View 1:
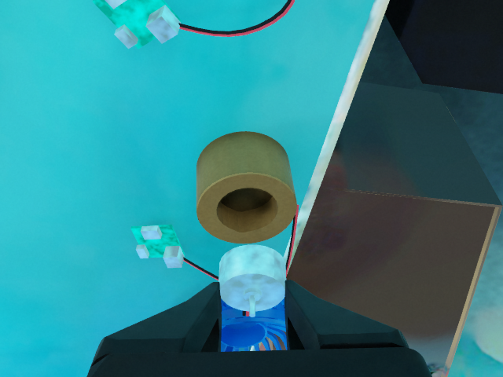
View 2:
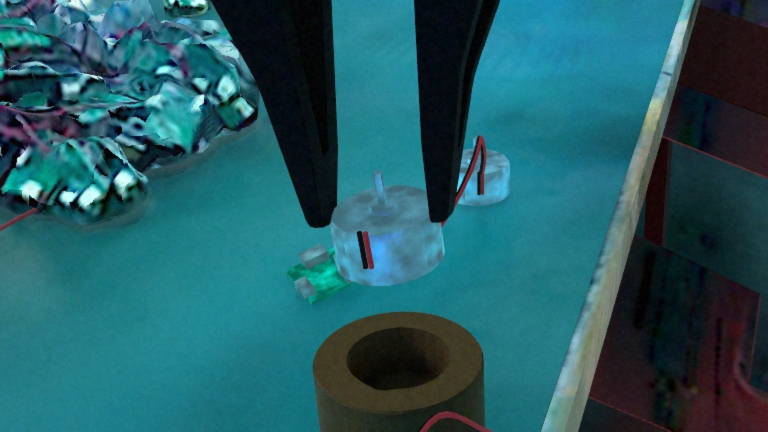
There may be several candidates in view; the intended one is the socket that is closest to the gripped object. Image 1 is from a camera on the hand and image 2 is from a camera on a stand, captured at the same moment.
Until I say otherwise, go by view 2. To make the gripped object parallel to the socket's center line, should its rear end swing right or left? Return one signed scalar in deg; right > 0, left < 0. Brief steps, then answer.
Leading end at (390, 256)
20 mm back along its center line: (377, 176)
If it were straight, that would be at (385, 175)
The difference has a component of 7.2 px left
At about 4.7 px/mm, that's 7.2 / 4.7 = 1.5 mm
Its rear end leans asin(1.5 / 20) = 4° that way, so its leading end points right
Answer: 4
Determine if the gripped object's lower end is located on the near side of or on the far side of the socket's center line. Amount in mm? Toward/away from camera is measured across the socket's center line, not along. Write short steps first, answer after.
View 2: leading end at (390, 256), socket at (397, 357)
View 1: leading end at (252, 265), socket at (247, 211)
Let g be the gap along the axis, d the offset away from view 2's camera, and s the offset to the right in view 2
s ≈ 0.0 mm
In view 2 it looks 22.3 mm out along the axis: 0.81 g + 0.58 d = 22.3
In view 1 it looks 20.0 mm out along the axis: 0.72 g - 0.69 d - 0.09 s = 20.0
Solving: g = 27.6 mm, d = -0.1 mm
Answer: 0.1 mm to the near side
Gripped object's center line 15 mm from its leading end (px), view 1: (252, 300)
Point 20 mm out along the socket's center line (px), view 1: (250, 249)
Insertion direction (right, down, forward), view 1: [-0.07, -0.68, 0.73]
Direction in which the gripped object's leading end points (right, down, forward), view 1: [0.00, -0.70, 0.72]
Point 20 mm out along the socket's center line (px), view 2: (392, 285)
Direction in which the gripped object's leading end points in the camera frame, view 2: [0.14, 0.87, 0.47]
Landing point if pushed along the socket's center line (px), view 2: (397, 358)
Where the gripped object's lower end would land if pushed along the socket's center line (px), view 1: (247, 211)
